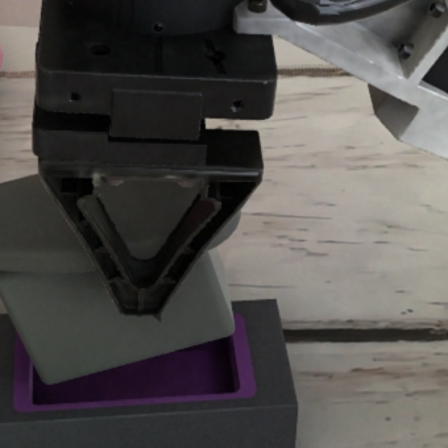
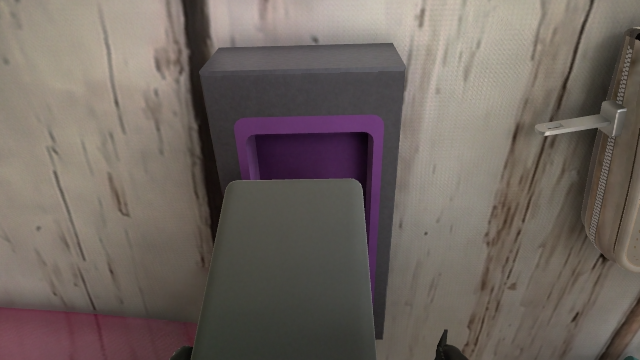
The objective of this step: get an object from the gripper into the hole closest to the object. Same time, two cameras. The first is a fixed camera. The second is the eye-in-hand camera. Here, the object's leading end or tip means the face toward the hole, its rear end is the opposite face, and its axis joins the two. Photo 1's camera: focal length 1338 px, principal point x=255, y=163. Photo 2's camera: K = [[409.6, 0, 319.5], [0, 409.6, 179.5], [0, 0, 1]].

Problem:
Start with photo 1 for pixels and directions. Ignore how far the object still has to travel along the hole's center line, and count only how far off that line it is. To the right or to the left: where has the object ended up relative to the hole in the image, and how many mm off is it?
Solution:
To the right, 1.8 mm

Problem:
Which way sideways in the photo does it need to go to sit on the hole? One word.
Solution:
left

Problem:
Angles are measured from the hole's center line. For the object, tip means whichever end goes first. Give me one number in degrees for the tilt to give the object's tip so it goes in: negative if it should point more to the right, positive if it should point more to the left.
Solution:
+16°

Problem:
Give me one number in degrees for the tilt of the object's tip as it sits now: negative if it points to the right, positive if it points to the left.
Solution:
-16°

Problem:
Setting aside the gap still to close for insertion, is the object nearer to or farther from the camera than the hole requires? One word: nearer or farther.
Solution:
farther
